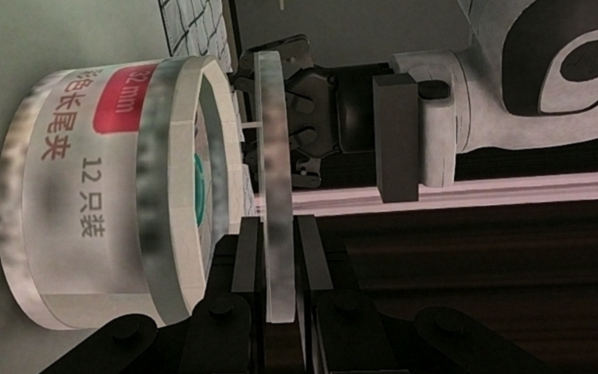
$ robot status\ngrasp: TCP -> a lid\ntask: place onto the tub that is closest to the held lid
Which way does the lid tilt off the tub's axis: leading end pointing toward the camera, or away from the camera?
toward
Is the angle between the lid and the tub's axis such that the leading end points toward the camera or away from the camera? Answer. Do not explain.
toward
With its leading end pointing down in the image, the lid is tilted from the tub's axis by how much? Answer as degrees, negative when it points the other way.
-1
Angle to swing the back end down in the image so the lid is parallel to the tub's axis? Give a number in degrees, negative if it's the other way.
-1
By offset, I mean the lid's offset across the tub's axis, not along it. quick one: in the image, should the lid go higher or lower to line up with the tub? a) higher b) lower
b
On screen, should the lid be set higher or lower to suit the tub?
lower
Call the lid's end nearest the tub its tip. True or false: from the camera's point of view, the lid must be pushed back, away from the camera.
False
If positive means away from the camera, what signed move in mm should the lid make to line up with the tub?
-9.3 mm
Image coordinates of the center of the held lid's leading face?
x=260, y=179
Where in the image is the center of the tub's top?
x=224, y=185
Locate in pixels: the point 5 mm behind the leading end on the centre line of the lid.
x=272, y=178
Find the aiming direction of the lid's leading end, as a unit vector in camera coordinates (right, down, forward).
[-1.00, 0.05, 0.02]
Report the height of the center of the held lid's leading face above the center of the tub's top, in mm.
12.8 mm
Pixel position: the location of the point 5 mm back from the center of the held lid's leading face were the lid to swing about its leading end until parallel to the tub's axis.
x=272, y=178
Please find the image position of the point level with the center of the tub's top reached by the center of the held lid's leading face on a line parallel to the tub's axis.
x=229, y=181
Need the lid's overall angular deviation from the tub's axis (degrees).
6°
